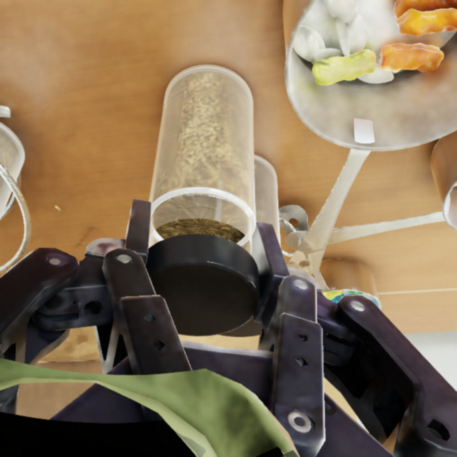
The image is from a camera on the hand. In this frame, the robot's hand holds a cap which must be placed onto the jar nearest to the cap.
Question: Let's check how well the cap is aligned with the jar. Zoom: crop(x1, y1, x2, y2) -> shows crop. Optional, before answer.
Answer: crop(90, 140, 300, 350)
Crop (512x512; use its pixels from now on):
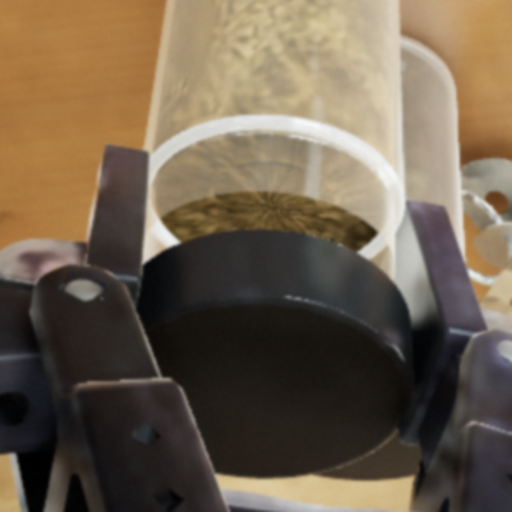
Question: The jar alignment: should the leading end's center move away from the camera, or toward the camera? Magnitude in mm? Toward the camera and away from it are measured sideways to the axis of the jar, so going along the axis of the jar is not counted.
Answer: Toward, 2.0 mm
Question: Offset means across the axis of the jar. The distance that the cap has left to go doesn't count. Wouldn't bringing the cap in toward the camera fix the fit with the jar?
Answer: Yes
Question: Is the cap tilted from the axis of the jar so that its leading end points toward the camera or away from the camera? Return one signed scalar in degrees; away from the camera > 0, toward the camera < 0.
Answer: 8
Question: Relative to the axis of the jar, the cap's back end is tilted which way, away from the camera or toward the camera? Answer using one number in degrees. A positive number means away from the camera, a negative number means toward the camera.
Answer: -8
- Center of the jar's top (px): (270, 214)
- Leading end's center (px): (263, 329)
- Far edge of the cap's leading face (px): (258, 415)
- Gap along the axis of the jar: 20.3 mm
